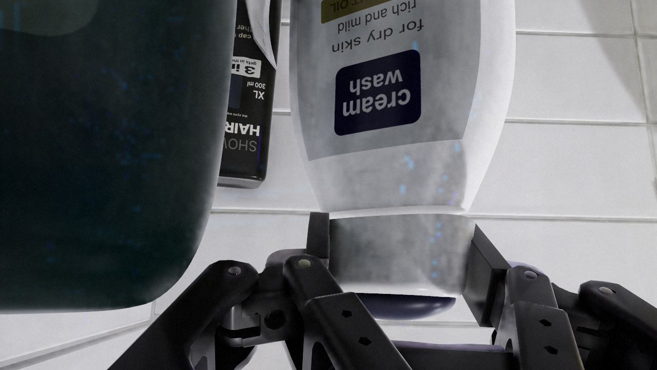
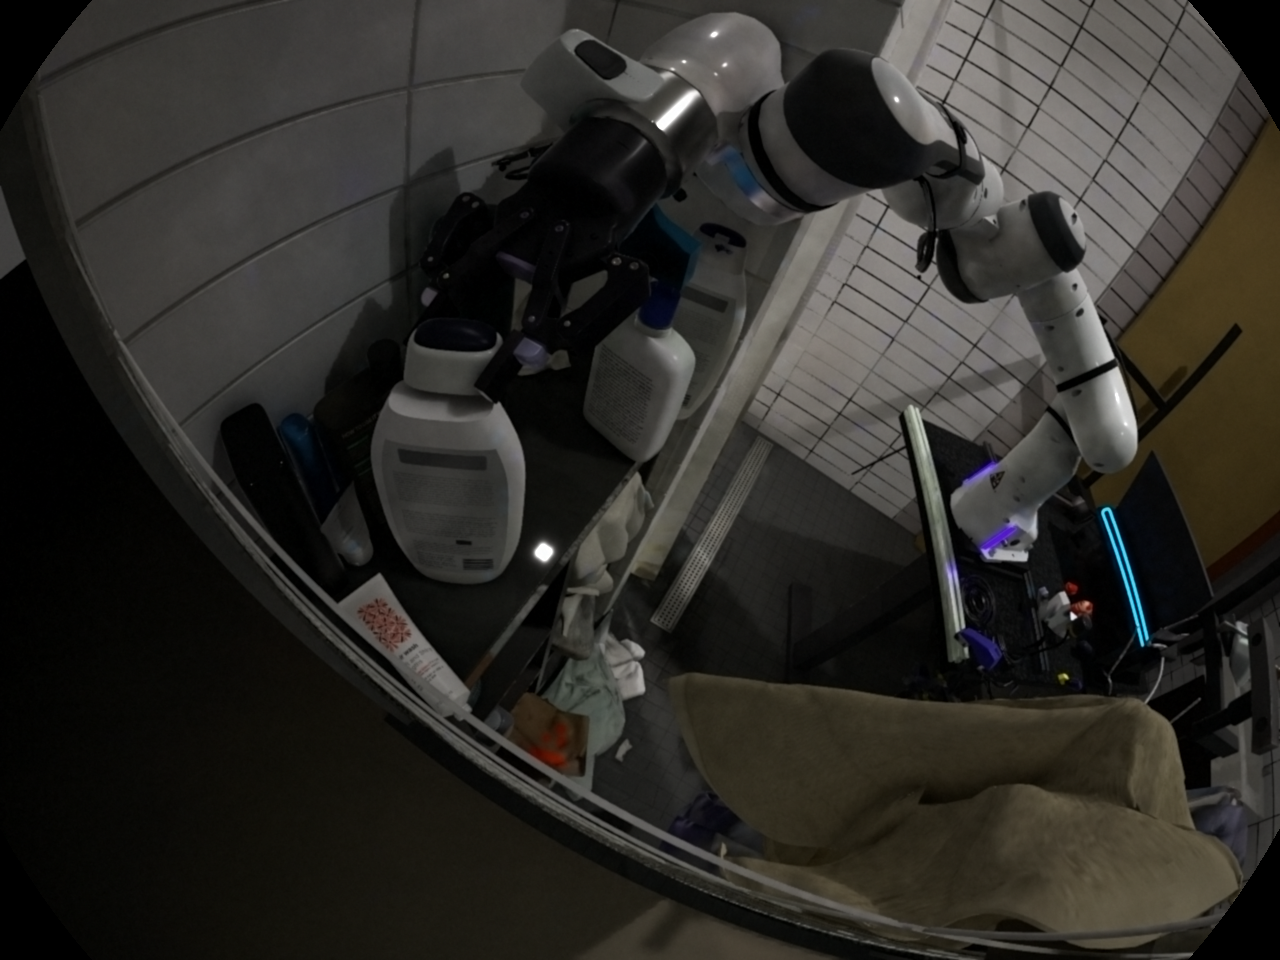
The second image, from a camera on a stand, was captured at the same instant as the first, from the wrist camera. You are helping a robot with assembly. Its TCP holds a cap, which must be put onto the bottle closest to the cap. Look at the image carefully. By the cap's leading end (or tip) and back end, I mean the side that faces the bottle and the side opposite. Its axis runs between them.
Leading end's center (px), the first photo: (392, 223)
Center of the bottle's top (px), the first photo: (391, 214)
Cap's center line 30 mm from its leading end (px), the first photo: (391, 306)
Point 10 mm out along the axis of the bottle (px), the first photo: (391, 238)
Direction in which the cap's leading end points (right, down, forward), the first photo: [0.05, -0.97, 0.26]
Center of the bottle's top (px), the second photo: (441, 398)
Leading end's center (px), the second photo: (455, 374)
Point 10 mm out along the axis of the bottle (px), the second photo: (440, 385)
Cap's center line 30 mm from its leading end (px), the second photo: (455, 331)
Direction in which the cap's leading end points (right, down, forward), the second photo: [-0.24, 0.62, 0.75]
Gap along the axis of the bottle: 6 mm
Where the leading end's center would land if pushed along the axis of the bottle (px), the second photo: (455, 382)
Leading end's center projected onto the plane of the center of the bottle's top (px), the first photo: (391, 208)
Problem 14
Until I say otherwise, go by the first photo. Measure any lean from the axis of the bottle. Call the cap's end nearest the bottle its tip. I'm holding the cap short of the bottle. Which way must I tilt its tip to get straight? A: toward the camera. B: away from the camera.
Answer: A
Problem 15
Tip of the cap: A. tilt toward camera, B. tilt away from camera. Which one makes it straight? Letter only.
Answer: A
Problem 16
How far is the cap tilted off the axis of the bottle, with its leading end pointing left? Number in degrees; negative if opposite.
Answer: -1
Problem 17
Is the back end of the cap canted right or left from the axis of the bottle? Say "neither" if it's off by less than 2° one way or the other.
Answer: neither
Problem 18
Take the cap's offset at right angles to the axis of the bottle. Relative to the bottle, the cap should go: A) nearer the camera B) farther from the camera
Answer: B
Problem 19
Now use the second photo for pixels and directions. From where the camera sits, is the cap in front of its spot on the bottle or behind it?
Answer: behind
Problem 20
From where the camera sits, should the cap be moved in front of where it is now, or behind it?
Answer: in front
